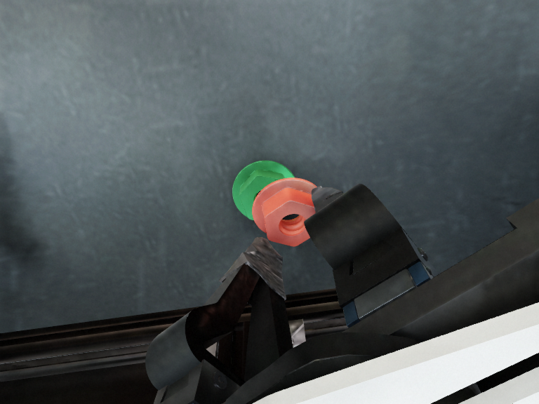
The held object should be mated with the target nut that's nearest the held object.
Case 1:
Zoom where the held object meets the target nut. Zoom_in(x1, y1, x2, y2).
zoom_in(190, 120, 360, 290)
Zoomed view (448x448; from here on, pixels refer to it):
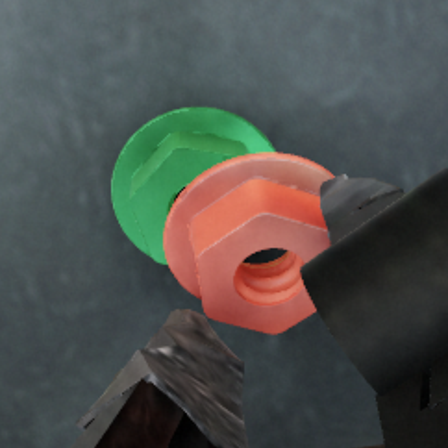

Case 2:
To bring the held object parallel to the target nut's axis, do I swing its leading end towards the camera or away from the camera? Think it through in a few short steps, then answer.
If it were straight, the held object would be seen about 24° from end-on
It's seen about 38° from end-on
Its back end leans 38 - 24 = 14° away from the camera, so its leading end points towards the camera
Final answer: Away

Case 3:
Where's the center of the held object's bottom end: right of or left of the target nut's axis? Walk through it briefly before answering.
Leading end at (259, 232), target nut at (200, 212)
Gap along the axis ≈ 10.7 mm
Pushed straight on, it lands at (254, 210)
Its miss has a component of 53.6 px right
Scale that way ≈ 5.32 px/mm
Offset = 53.6 / 5.32 = 10.1 mm
Final answer: Right
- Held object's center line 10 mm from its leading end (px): (267, 267)
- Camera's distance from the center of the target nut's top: 18.5 cm
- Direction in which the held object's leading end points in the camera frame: [-0.10, -0.58, 0.81]
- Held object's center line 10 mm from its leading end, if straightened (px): (264, 255)
